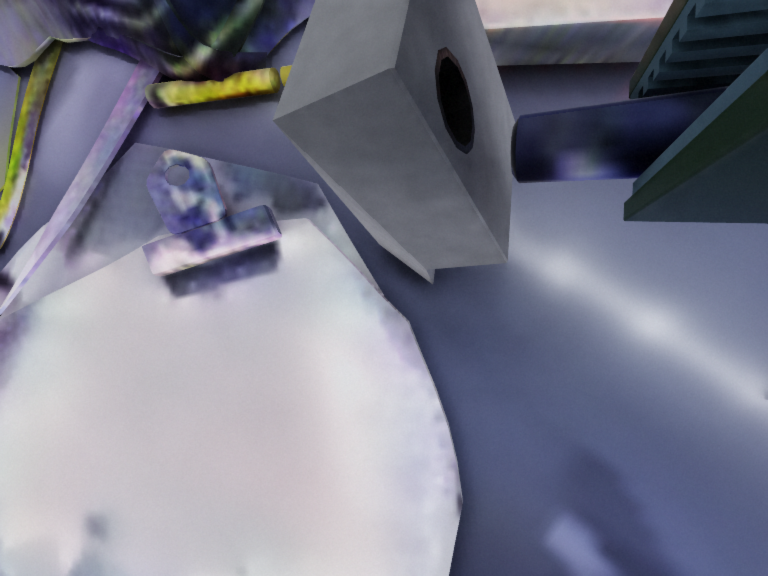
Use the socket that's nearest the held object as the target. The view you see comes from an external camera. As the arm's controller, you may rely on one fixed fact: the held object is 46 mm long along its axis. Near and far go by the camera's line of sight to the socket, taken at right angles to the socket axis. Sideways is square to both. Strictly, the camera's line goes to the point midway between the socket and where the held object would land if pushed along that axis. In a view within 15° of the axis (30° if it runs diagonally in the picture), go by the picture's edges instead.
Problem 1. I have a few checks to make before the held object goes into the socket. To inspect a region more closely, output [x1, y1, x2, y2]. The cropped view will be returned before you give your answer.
[380, 0, 730, 350]
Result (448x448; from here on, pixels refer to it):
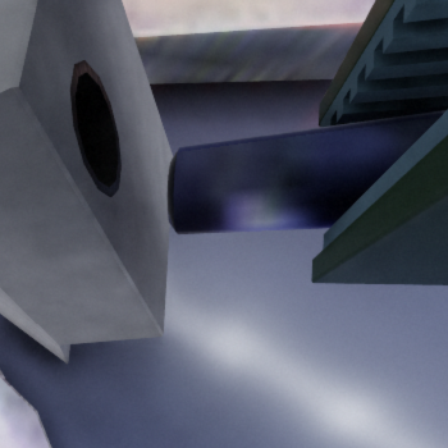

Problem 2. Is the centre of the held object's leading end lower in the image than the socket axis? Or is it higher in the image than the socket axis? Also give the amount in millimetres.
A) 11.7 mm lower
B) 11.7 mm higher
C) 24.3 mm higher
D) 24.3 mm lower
A

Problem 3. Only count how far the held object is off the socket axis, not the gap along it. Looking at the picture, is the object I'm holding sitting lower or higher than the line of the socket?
lower

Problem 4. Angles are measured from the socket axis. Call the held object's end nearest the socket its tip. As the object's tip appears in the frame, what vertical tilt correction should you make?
Tip tilted down

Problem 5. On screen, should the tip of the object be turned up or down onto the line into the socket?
down

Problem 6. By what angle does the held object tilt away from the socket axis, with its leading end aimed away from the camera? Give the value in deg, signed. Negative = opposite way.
-4

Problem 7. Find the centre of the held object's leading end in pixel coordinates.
(171, 192)

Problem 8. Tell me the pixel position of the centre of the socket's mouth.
(98, 132)

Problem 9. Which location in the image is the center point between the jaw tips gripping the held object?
(420, 185)

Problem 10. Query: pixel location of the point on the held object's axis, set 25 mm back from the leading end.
(373, 175)

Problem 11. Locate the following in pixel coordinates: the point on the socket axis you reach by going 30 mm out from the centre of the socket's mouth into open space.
(321, 56)

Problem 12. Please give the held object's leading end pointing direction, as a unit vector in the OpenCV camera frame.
[-0.90, -0.08, 0.43]

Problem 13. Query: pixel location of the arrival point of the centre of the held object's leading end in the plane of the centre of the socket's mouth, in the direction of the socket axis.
(105, 208)
